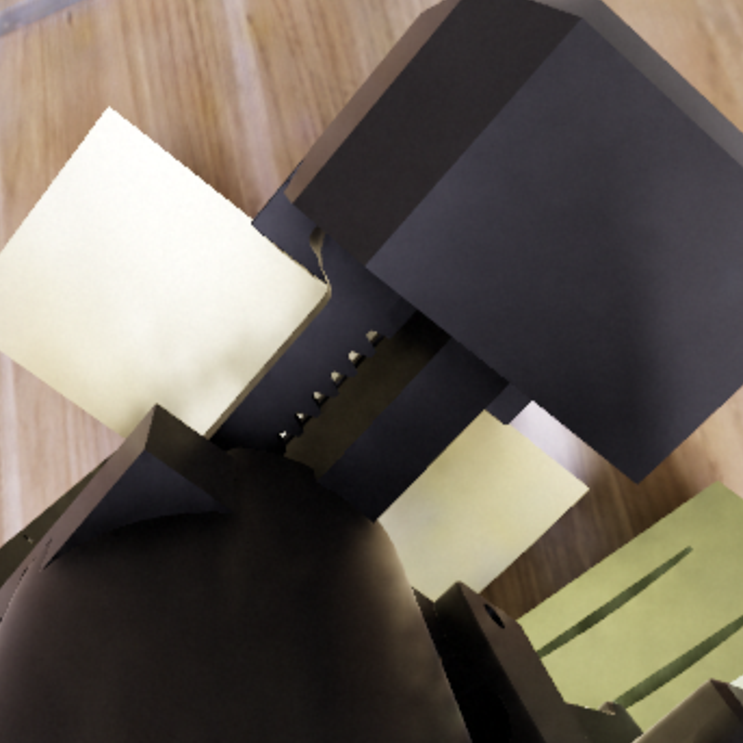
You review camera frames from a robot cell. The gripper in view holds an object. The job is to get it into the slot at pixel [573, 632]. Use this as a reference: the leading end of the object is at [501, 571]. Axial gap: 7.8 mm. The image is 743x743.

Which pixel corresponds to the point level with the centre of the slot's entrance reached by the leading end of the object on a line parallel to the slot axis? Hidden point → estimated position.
[516, 586]
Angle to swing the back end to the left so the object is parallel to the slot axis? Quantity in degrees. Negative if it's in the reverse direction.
-8
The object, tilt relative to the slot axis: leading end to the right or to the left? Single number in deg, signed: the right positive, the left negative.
8
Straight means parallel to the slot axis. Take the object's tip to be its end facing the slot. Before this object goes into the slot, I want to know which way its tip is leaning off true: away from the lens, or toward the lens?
Away from the lens
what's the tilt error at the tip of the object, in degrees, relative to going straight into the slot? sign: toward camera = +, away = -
-2°
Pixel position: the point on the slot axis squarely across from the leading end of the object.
[556, 614]
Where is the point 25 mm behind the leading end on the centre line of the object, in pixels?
[446, 530]
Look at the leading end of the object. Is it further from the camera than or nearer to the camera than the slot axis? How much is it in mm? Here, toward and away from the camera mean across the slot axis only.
23 mm further
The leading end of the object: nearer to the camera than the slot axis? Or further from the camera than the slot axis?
further
